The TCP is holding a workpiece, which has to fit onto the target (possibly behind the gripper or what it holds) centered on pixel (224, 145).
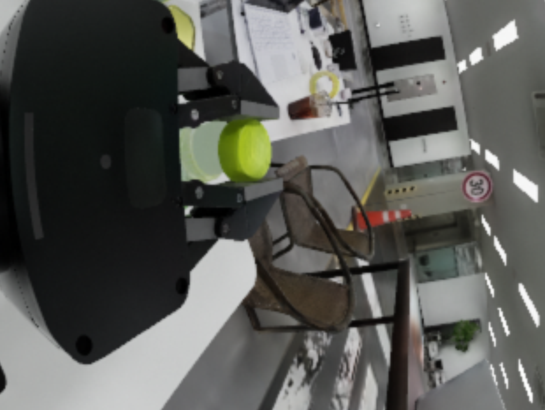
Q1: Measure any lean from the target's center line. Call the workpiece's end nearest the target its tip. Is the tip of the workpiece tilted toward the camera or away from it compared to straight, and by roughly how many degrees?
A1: Away from the camera, 7°
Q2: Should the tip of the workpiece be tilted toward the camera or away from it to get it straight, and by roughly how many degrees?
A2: Toward the camera, 7°
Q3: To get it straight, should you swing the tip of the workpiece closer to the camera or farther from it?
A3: closer
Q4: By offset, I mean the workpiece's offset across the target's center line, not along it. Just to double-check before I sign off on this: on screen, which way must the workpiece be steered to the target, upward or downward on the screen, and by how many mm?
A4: Upward, 4 mm
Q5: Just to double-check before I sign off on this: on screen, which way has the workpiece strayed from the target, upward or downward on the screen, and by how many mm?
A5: Downward, 4 mm
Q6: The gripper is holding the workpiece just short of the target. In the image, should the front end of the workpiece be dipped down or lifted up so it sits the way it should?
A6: down
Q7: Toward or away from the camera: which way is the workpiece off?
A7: Away from the camera
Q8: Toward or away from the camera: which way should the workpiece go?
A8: Toward the camera
